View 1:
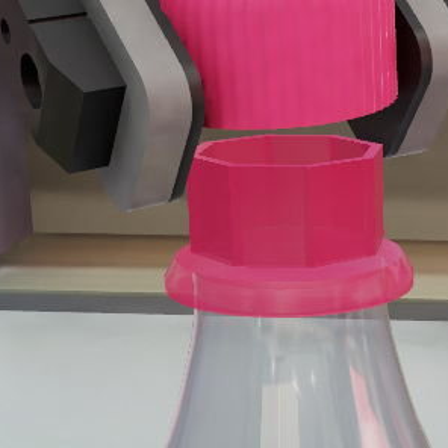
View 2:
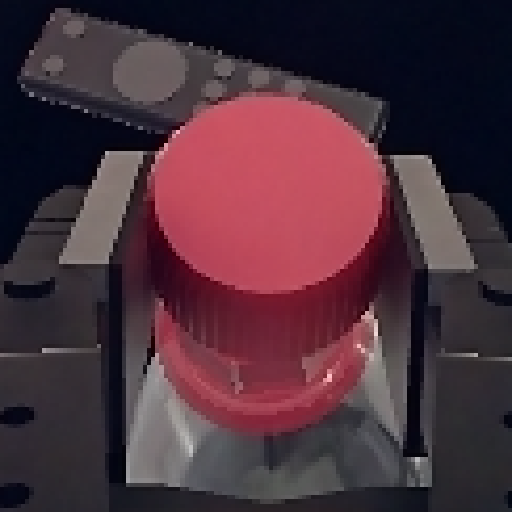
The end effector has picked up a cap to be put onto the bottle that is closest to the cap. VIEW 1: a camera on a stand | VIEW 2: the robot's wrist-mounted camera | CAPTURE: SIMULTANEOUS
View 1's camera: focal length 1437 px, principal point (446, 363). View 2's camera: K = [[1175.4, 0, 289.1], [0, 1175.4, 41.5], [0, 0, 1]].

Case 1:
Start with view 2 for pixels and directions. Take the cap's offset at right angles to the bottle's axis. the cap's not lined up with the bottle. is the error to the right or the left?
to the right

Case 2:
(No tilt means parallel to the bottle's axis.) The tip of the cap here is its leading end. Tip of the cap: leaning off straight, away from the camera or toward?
Toward

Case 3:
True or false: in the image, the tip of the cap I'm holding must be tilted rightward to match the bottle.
True

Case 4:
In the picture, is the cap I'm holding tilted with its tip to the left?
Yes

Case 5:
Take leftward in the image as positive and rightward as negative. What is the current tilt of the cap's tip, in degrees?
5°
